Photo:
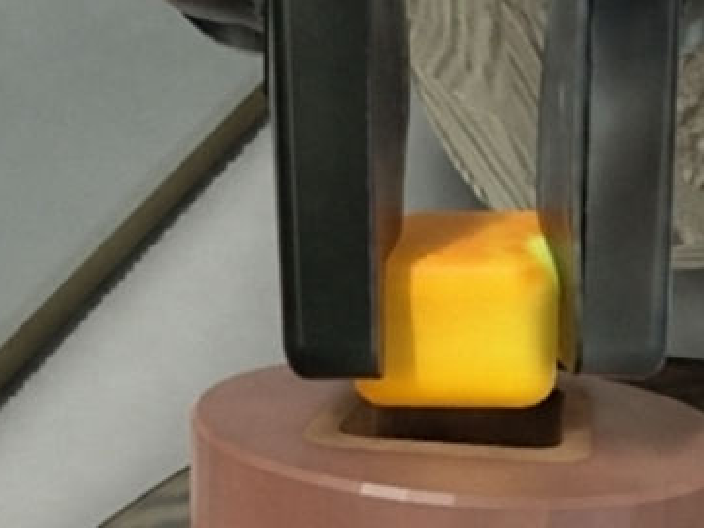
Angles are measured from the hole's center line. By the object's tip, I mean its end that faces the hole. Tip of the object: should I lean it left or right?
Left.

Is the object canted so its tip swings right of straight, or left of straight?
Right

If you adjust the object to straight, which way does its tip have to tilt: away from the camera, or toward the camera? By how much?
Toward the camera, 11 degrees

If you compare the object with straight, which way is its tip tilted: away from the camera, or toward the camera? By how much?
Away from the camera, 11 degrees
